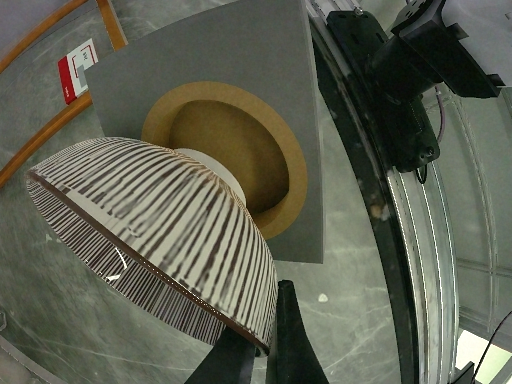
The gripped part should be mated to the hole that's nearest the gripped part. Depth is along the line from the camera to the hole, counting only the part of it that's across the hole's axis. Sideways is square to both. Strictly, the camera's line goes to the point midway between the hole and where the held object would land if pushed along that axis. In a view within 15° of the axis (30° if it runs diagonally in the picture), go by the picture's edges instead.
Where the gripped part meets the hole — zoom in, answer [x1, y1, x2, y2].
[80, 20, 370, 310]
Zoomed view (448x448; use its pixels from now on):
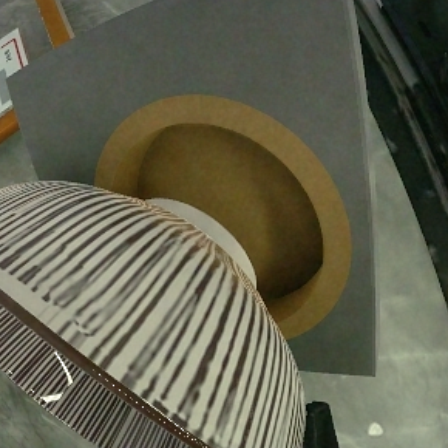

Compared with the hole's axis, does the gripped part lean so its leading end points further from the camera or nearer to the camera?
Nearer

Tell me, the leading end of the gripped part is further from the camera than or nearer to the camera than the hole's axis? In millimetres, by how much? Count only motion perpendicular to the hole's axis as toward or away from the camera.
Further, 7.6 mm

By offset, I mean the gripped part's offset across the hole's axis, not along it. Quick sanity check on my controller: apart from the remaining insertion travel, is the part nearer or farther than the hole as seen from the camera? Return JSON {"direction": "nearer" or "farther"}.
{"direction": "farther"}
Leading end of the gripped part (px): (187, 261)
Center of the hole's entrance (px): (205, 240)
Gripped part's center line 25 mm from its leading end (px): (144, 318)
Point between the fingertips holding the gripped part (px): (288, 434)
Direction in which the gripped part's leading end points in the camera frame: [0.37, -0.66, 0.66]
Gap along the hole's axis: 4.9 mm
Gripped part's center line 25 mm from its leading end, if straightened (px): (147, 310)
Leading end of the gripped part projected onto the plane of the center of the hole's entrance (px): (194, 253)
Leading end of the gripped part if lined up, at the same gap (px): (198, 248)
